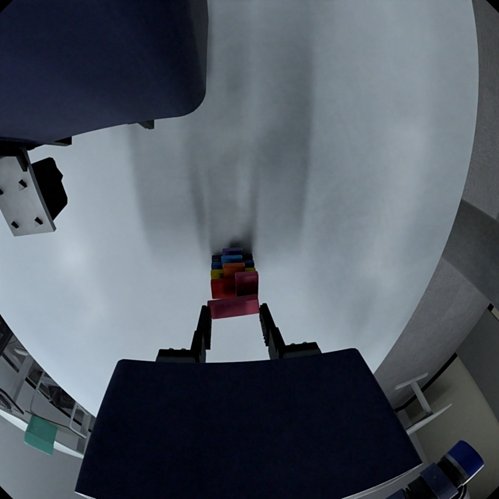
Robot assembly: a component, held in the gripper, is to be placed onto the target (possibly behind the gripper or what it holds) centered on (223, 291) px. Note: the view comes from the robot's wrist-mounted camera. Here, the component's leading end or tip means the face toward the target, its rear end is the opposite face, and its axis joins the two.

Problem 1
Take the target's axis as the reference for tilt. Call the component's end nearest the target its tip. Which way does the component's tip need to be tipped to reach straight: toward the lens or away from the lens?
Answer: Away from the lens, by 6°.

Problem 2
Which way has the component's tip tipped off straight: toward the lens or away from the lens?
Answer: Toward the lens, by 6°.

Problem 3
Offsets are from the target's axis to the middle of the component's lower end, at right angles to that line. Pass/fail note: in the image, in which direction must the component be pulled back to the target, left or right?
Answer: Left

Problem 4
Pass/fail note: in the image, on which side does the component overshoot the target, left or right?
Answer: Right

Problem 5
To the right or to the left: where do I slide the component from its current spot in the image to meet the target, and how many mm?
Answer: To the left, 8.3 mm

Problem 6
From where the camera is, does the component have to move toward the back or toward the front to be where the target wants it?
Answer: front

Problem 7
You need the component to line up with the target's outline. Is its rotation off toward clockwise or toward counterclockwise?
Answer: It's off toward counterclockwise.

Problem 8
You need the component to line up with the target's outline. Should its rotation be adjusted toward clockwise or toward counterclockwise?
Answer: It should be adjusted toward clockwise.
